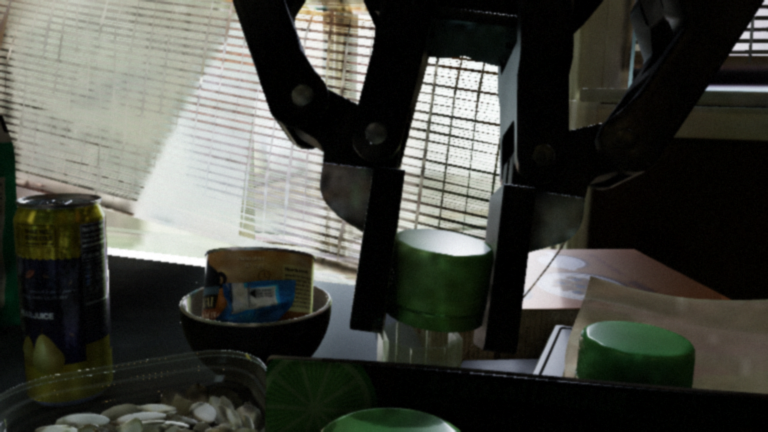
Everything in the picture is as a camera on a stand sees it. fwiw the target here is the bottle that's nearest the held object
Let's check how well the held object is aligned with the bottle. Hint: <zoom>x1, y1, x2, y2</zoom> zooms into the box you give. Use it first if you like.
<zoom>360, 190, 550, 380</zoom>
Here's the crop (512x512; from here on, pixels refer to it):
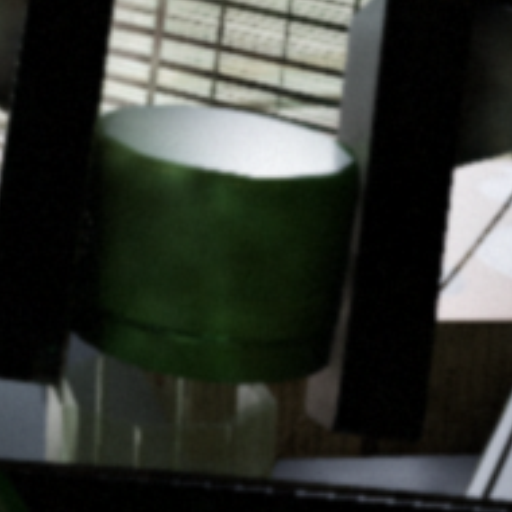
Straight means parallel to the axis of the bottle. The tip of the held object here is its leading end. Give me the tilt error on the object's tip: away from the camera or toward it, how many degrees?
Away from the camera, 2°
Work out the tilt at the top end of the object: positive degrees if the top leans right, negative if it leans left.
+5°
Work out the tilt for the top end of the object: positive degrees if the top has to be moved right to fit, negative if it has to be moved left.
-5°
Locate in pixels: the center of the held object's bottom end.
(197, 327)
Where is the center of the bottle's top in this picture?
(161, 388)
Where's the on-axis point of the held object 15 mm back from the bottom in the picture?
(221, 168)
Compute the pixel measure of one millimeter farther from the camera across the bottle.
4.0
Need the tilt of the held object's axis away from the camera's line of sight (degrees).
69 degrees
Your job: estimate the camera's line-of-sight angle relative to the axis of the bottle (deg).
69 degrees
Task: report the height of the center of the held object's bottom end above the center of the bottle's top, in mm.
5.6 mm
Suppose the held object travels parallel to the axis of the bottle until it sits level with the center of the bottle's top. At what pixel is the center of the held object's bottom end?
(195, 387)
